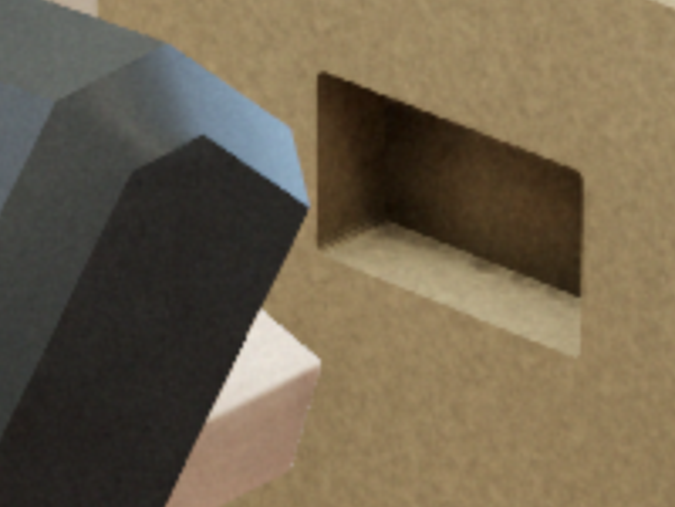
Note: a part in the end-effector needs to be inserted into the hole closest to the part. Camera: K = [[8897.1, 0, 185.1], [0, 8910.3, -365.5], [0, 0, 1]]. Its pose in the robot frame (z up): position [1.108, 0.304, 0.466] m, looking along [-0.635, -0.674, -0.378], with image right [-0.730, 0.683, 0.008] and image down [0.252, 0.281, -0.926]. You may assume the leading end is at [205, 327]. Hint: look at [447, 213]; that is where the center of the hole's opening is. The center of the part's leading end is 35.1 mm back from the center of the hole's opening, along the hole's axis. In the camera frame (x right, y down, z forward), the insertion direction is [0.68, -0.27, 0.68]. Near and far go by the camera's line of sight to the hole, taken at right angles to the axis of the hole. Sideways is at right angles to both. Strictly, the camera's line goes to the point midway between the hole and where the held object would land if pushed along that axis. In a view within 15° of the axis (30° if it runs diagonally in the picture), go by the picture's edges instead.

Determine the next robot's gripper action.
Tilt the part's back end 2° toward the camera, pivoting on its leading end. Turn it 19° counterclockwise, as seen from its back end. Then slide it straight in.

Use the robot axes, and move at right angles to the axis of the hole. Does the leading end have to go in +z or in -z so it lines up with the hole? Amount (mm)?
-z, 0.1 mm

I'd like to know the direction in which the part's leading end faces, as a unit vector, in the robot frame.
[-1.00, -0.05, 0.03]

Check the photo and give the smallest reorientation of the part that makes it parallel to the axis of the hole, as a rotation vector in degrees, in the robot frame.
[0, -2, 2]

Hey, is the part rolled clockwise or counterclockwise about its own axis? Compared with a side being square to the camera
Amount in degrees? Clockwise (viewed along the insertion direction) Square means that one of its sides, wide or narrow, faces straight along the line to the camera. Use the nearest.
counterclockwise, 34°
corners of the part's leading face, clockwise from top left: [119, 183], [327, 361], [293, 472], [87, 294]
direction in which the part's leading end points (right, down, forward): [0.70, -0.29, 0.65]
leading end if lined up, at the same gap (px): [207, 328]
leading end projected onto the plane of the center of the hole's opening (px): [445, 211]
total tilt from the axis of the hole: 2°
